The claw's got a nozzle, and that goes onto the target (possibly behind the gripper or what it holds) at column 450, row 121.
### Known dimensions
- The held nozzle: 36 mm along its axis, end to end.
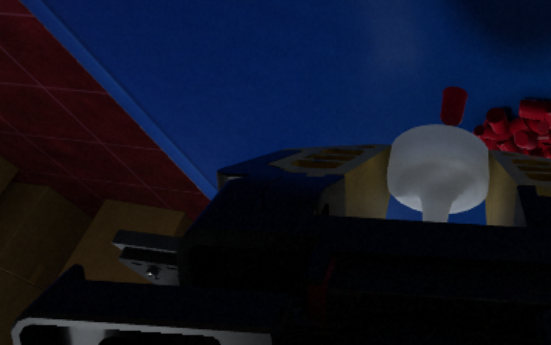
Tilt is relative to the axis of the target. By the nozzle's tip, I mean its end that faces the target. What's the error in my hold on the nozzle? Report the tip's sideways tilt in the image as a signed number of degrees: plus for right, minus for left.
-5°
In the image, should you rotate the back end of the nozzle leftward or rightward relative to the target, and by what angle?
Leftward, 5°
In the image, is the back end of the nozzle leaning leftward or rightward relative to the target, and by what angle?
Rightward, 5°
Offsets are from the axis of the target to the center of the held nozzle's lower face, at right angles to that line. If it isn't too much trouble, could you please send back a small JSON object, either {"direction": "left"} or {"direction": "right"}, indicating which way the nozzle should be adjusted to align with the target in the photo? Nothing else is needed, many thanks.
{"direction": "right"}
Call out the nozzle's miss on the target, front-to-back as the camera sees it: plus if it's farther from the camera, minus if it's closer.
+9.6 mm
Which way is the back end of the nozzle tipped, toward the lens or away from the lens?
Toward the lens
